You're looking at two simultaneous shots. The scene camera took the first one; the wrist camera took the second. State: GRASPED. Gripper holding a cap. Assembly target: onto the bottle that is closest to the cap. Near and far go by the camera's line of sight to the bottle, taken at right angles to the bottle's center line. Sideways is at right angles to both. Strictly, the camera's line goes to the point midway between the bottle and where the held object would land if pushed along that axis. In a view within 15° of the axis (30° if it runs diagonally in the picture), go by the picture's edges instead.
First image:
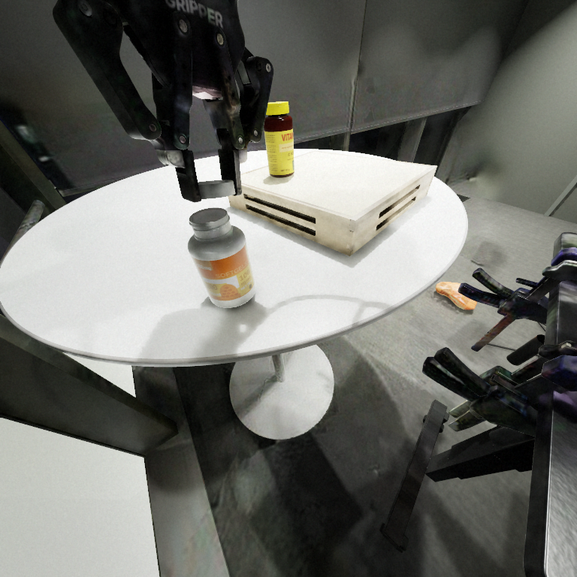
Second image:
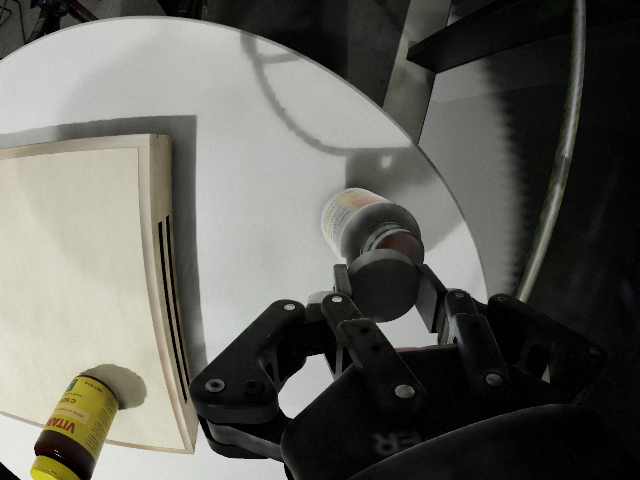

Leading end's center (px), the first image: [213, 195]
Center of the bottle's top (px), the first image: [208, 215]
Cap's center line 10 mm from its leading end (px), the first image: [211, 183]
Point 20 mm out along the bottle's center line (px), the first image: [200, 192]
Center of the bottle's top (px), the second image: [398, 259]
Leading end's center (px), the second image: [380, 281]
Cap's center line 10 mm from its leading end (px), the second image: [383, 292]
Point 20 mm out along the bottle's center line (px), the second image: [413, 273]
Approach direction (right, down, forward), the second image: [-0.18, -0.29, 0.94]
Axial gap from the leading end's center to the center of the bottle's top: 11.7 mm
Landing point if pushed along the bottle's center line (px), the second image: [373, 273]
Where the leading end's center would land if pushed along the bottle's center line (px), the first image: [217, 207]
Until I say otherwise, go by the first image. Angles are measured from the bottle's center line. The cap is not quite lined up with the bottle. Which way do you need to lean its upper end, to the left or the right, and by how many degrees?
To the left, 5°
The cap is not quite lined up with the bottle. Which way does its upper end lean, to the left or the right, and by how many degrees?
To the right, 5°
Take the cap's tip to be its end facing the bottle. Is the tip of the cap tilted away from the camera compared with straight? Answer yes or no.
no
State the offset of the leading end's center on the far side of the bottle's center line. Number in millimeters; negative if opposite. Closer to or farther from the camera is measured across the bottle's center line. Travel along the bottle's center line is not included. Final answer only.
13.7
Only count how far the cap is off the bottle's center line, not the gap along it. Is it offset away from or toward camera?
Away
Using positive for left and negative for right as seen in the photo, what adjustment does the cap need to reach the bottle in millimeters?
+10.1 mm
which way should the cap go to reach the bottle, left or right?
left
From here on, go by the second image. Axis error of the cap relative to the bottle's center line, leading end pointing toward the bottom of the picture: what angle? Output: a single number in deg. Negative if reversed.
-11
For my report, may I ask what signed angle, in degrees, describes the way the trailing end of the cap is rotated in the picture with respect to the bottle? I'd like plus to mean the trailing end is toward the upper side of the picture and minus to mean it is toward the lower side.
-11°
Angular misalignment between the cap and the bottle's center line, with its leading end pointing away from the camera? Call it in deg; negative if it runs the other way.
1
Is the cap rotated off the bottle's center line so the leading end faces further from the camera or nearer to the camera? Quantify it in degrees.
Further, 1°
